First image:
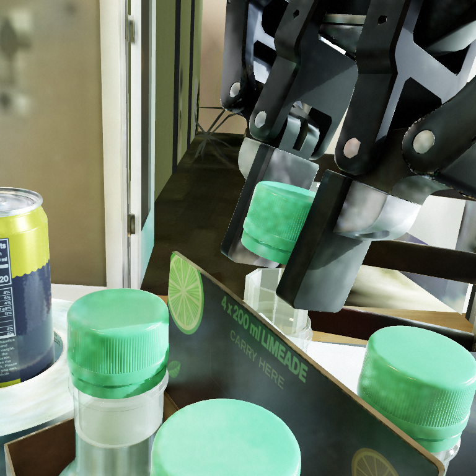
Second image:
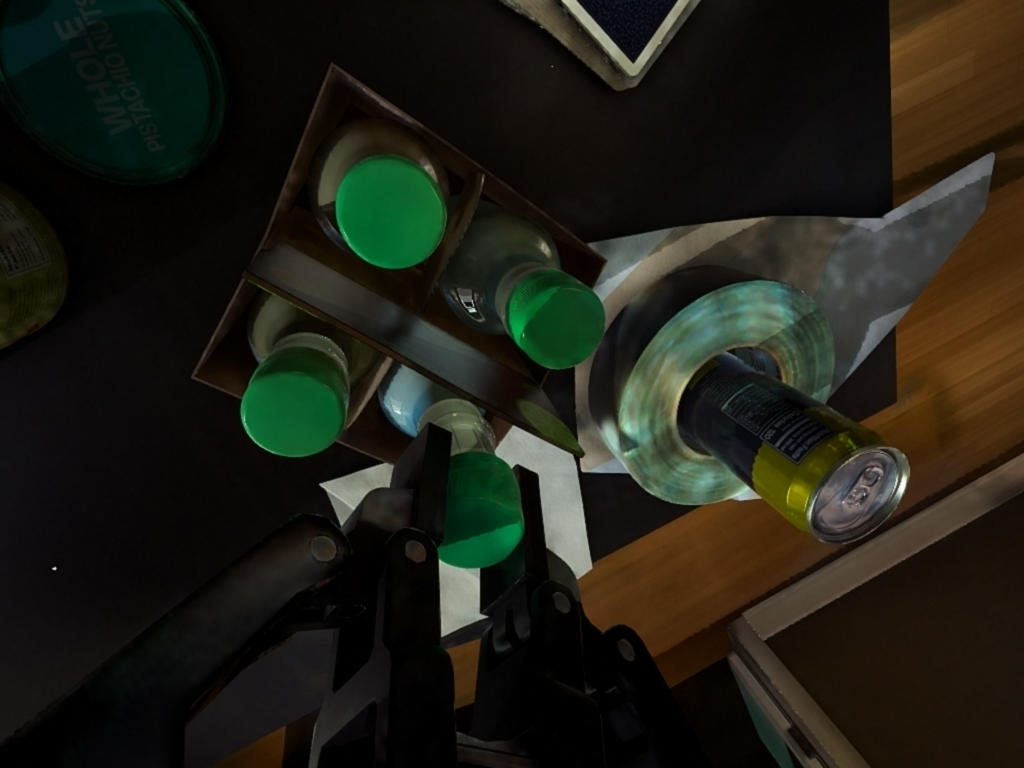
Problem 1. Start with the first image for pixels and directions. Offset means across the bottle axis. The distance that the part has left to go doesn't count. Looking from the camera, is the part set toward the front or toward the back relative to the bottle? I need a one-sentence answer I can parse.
It is set toward the front.

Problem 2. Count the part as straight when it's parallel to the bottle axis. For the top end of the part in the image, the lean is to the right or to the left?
right

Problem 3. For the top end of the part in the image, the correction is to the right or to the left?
left

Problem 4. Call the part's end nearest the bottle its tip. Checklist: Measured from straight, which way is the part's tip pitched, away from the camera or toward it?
The tip is pitched 4.0° toward the camera.
